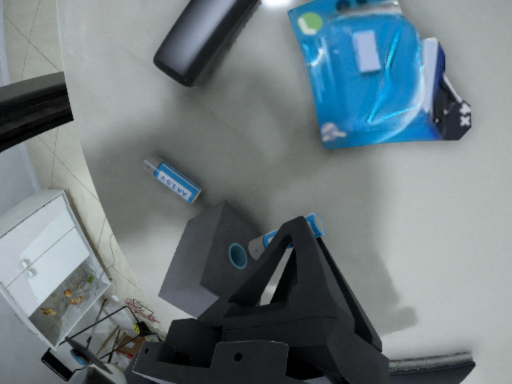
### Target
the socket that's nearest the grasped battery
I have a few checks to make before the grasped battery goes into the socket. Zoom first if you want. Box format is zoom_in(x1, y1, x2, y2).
zoom_in(210, 210, 310, 310)
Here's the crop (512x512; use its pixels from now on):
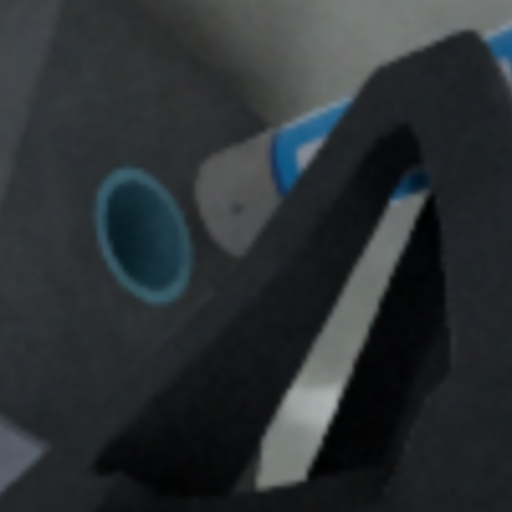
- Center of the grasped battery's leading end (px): (222, 210)
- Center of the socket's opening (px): (145, 235)
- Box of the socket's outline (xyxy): [105, 180, 183, 290]
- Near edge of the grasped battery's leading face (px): (193, 221)
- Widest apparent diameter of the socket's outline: 115 px
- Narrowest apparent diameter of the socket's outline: 71 px
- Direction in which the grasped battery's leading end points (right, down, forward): [-0.76, 0.42, 0.49]
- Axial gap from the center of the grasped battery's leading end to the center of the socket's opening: 6 mm
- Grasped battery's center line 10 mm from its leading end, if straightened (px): (284, 186)
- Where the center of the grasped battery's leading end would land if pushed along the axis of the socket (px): (187, 223)

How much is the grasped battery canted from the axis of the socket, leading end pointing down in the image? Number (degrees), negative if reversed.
0

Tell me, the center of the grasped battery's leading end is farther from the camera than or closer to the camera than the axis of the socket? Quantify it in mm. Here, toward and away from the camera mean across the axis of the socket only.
Farther, 9 mm

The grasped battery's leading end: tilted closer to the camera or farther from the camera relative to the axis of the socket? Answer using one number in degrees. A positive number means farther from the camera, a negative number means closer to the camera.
1

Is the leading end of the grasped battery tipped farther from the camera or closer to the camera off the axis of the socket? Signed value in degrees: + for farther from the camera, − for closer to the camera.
1
